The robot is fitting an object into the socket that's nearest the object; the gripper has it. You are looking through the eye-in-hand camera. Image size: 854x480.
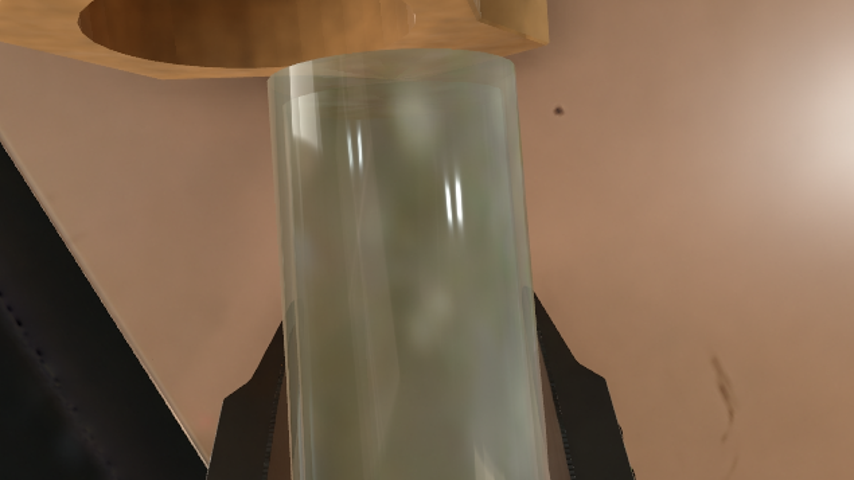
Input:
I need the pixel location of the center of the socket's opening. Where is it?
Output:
[259, 32]

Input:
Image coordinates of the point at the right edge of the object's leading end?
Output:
[510, 75]

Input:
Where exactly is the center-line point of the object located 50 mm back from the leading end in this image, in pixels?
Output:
[407, 280]

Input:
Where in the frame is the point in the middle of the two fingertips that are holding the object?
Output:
[412, 292]

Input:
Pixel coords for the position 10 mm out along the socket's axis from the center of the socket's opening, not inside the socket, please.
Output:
[265, 82]

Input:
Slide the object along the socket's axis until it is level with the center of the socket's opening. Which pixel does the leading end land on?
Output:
[389, 48]

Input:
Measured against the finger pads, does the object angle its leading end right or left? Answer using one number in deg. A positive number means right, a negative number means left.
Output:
-1

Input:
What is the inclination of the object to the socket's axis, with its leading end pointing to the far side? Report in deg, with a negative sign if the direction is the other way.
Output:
0

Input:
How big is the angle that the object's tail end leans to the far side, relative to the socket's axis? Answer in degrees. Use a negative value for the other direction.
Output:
0

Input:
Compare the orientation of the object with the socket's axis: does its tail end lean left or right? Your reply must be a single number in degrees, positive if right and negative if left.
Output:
-1

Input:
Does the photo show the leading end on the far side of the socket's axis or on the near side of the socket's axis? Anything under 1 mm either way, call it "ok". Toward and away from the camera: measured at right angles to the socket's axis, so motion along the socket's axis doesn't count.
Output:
Far side

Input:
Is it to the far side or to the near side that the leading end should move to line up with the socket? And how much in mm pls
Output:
Near side, 20 mm
